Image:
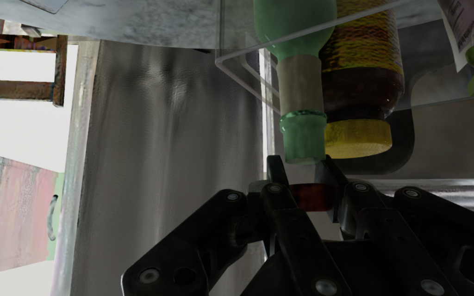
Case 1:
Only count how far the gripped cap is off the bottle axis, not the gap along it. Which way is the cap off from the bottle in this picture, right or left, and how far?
Left, 2.1 mm
